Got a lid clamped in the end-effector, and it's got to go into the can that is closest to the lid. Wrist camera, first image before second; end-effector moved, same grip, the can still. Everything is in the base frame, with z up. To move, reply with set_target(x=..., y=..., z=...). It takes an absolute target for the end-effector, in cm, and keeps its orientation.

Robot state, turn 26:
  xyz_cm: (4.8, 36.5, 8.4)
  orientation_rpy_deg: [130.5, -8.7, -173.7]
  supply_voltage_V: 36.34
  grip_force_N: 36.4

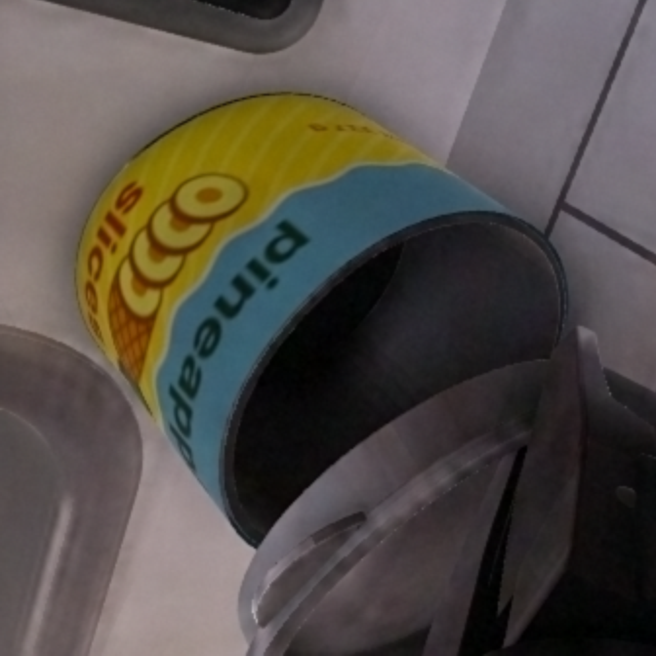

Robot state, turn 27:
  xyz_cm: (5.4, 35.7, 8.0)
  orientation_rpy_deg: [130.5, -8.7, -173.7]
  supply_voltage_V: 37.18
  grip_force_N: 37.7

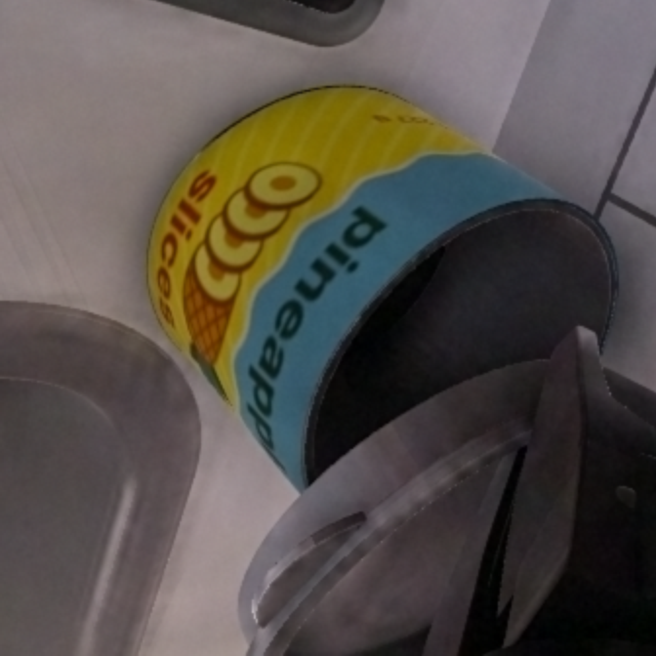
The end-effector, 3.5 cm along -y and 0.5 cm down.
set_target(x=5.4, y=32.2, z=7.5)
